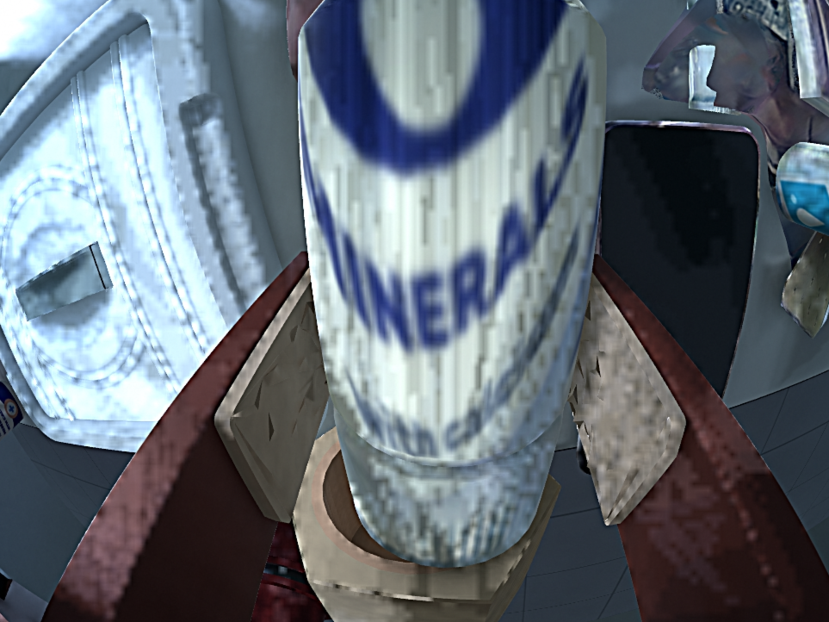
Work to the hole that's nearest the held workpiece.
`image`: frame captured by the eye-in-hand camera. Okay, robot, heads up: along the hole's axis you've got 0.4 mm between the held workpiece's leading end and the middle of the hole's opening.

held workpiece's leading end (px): (446, 492)
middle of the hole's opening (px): (415, 481)
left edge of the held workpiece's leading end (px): (357, 490)
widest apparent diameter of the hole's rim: 187 px
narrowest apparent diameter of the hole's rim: 141 px
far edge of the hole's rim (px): (418, 420)
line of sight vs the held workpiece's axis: 37.1 deg
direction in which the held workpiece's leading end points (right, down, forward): [0.00, 0.92, 0.39]
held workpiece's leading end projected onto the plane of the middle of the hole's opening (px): (446, 493)
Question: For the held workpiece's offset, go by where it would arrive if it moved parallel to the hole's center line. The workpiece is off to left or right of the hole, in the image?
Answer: Right
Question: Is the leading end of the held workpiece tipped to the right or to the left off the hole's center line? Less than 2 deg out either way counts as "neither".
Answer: neither
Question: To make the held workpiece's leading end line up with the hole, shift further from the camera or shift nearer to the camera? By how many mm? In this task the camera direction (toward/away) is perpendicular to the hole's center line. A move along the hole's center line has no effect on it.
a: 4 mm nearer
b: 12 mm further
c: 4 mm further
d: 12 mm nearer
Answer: c
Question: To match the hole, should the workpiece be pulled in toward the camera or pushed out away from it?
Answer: Pushed out
